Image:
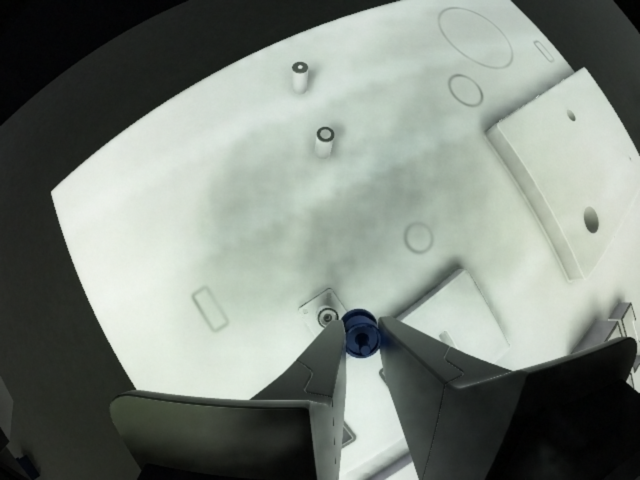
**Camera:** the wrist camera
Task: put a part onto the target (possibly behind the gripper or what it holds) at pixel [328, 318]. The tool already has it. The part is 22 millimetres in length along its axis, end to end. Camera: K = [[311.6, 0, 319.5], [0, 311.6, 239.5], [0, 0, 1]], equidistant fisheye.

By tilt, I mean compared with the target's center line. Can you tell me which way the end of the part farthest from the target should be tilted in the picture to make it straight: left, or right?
Right

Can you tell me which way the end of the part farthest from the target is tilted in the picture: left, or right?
Left

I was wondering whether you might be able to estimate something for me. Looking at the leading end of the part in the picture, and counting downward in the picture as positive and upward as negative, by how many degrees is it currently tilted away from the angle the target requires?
-13.3°

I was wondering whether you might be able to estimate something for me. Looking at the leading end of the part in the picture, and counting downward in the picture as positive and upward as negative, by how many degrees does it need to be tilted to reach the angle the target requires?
+13.3°

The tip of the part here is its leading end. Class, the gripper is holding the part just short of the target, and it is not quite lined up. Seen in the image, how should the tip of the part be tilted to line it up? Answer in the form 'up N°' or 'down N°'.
down 13.3°

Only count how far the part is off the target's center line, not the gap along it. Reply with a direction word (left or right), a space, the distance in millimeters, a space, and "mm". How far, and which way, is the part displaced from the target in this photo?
right 10.7 mm

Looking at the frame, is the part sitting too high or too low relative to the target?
Too low

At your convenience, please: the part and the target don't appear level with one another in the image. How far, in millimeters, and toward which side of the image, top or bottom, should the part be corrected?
Toward the top, 2.7 mm

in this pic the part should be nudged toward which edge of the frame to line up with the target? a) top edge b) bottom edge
a
